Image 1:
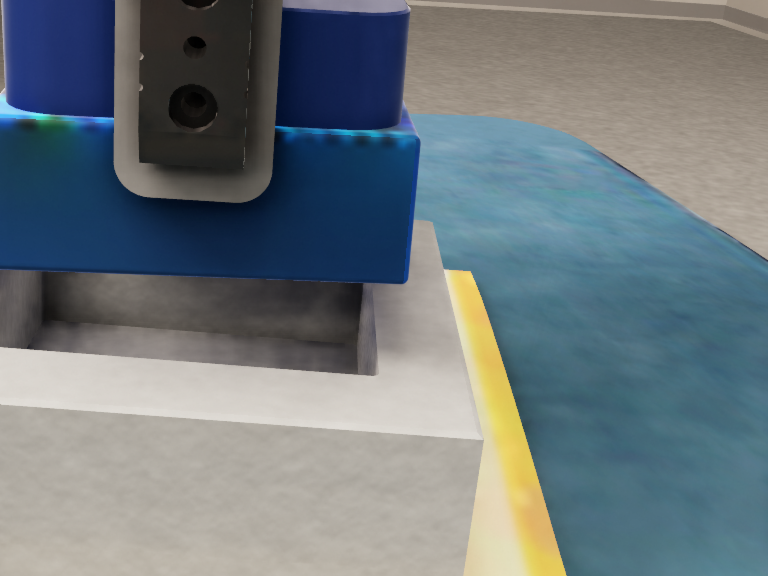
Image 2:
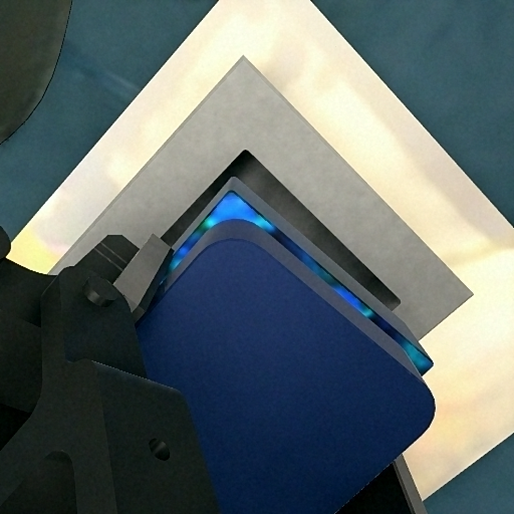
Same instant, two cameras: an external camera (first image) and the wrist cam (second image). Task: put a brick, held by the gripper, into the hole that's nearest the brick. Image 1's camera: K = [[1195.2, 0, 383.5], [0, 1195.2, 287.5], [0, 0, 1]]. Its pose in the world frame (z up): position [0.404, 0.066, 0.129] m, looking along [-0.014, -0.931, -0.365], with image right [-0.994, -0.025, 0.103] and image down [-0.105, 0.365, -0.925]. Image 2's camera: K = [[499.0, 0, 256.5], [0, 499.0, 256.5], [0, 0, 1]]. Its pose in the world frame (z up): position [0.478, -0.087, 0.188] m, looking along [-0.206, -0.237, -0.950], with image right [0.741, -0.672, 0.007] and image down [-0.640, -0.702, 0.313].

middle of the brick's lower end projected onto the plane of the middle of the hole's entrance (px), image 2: (247,315)
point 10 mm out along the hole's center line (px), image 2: (248,318)
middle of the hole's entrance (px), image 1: (188,281)
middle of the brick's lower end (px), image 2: (246,334)

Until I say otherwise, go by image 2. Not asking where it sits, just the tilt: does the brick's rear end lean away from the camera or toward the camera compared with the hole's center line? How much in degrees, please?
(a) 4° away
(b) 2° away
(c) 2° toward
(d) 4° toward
c

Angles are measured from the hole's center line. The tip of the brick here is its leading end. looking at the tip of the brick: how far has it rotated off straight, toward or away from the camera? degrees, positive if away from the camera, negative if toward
+2°
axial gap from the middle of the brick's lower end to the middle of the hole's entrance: 12.6 mm
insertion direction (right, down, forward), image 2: [-0.01, -0.31, 0.95]

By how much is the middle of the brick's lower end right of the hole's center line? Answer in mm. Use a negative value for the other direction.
-0.4

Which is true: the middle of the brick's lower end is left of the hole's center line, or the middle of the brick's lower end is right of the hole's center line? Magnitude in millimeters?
0.4 mm left
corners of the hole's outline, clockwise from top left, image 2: (245,147), (402,301), (251,433), (94,307)
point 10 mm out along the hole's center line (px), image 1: (191,227)
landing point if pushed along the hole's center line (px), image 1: (206,277)
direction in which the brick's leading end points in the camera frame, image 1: [-0.08, 0.92, 0.38]
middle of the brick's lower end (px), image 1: (210,211)

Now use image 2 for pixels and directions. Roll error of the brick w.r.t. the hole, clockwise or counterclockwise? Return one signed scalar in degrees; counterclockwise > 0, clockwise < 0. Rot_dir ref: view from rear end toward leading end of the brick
3

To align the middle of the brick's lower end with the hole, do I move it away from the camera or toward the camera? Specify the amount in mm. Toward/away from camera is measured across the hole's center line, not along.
3.6 mm toward

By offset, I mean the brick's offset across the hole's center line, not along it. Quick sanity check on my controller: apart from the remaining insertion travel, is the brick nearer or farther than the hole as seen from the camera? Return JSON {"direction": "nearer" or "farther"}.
{"direction": "farther"}
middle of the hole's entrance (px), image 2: (248,304)

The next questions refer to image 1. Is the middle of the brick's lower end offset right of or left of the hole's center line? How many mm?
3.1 mm right

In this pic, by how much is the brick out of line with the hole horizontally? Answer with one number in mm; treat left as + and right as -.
-3.1 mm
